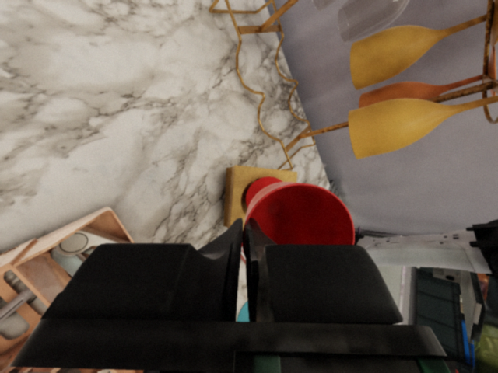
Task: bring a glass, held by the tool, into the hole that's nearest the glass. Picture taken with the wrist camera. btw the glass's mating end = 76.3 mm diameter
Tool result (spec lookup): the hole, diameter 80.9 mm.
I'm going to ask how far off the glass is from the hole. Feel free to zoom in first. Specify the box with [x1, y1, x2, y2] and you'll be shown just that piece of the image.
[200, 80, 430, 310]
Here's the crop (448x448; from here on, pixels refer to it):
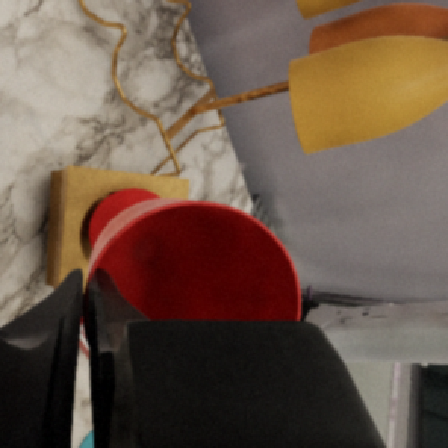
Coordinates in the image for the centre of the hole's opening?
[124, 235]
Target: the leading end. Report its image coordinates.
[133, 232]
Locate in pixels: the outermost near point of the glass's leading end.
[90, 220]
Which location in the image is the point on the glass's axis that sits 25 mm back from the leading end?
[137, 237]
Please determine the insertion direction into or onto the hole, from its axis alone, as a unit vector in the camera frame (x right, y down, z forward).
[-0.23, -0.01, 0.97]
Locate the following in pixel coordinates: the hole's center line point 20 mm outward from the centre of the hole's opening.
[131, 237]
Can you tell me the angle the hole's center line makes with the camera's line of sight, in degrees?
19
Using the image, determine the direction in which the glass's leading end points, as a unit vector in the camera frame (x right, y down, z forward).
[-0.03, -0.11, 0.99]
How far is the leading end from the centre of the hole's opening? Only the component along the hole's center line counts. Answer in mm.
Can't tell exactly at this size: roughly 0 to 18 mm. A closer look would settle it.
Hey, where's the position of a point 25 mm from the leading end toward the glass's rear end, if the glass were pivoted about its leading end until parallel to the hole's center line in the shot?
[143, 234]
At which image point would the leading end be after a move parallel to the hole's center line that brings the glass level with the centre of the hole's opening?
[128, 231]
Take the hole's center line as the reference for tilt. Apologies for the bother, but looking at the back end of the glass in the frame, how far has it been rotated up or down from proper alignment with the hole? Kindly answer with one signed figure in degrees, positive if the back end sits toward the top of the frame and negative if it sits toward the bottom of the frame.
-9°
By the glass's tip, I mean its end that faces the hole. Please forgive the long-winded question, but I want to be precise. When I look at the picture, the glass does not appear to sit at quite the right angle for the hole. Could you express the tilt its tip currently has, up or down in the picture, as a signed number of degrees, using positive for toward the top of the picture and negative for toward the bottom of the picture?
+9°
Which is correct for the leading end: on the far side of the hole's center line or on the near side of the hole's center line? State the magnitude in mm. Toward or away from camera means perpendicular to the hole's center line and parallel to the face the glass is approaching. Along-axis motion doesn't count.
3.1 mm to the far side
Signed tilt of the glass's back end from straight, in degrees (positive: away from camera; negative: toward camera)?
-10°
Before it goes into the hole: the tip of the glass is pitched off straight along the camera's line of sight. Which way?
Away from the lens
